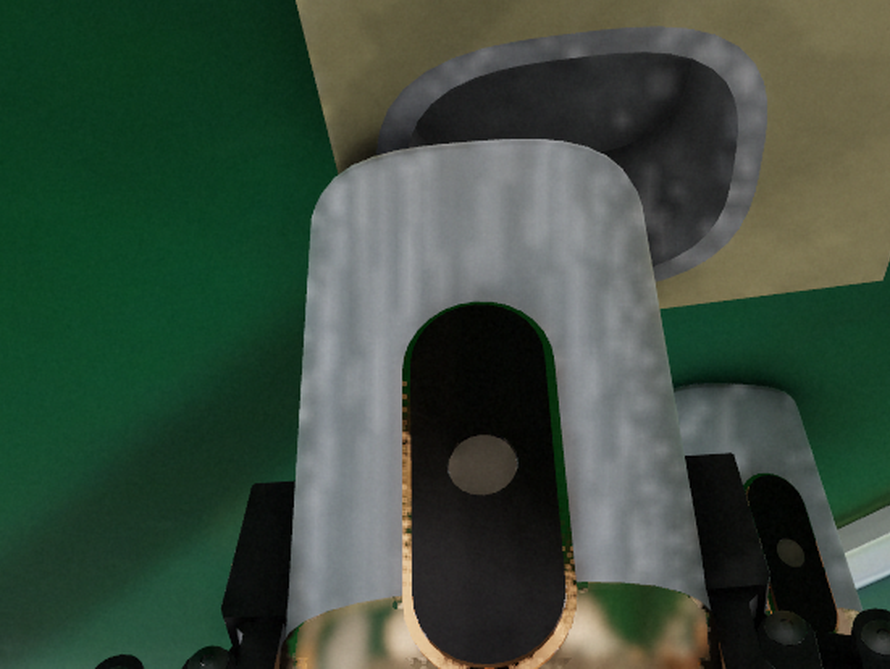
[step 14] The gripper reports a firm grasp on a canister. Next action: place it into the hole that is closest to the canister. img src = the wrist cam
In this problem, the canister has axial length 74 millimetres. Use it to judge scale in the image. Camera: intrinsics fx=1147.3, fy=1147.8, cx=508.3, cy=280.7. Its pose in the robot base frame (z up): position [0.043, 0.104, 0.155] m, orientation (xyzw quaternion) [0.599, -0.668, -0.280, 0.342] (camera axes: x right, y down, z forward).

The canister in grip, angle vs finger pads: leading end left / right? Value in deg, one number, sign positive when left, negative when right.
1
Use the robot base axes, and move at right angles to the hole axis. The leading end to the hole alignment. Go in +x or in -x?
+x
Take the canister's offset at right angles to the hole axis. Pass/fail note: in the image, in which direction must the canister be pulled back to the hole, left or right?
Right
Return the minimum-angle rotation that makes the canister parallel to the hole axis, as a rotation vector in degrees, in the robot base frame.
[4, 0, 0]
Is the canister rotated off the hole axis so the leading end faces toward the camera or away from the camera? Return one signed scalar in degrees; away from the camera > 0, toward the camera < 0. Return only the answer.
0
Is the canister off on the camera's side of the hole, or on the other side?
the other side
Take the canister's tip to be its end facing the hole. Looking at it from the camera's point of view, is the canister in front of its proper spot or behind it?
behind
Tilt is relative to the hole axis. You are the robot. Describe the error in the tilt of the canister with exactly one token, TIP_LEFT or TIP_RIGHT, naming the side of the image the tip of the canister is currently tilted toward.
TIP_RIGHT
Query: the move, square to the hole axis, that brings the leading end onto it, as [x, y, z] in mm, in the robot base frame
[5.3, -15.4, 0.0]
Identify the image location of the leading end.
(480, 247)
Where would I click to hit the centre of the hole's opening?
(573, 182)
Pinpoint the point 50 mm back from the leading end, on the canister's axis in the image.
(497, 556)
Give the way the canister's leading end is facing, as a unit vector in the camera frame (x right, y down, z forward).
[-0.06, -0.79, 0.61]
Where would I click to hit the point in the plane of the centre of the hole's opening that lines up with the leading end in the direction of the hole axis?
(476, 217)
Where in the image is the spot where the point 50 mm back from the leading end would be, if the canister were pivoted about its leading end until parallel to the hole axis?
(522, 552)
